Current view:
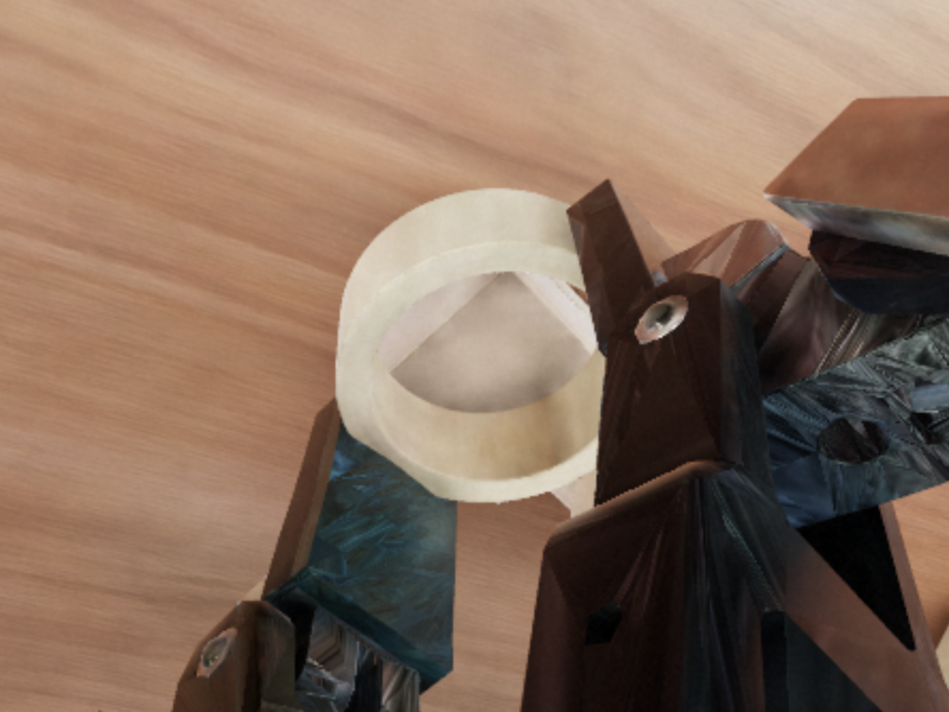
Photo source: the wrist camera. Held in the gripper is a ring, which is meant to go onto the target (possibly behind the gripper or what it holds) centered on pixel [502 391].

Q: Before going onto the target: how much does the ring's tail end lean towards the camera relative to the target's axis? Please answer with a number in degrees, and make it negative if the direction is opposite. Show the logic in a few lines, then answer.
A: If it were straight, the ring would be seen about 19° from end-on
It's seen about 34° from end-on
Its tail end leans 34 - 19 = 15° further from the camera, so its leading end points nearer to the camera
Final answer: -15

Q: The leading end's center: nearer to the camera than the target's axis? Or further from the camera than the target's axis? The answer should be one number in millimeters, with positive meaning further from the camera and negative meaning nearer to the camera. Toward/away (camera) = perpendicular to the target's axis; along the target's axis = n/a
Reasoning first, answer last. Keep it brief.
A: Leading end at [490, 318], target at [502, 391]
Gap along the axis ≈ 7.5 mm
Pushed straight on, it lands at [487, 302]
Its miss has a component of 90.3 px nearer to the camera
Scale that way ≈ 6.21 px/mm
Offset = 90.3 / 6.21 = 14.5 mm
Final answer: -14.5
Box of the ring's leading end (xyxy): [341, 186, 631, 430]
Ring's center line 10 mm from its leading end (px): [498, 360]
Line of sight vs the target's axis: 24°
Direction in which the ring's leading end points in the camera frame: [-0.17, -0.52, 0.84]
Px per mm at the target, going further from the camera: 6.0
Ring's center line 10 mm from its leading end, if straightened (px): [494, 344]
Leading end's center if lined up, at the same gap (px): [505, 412]
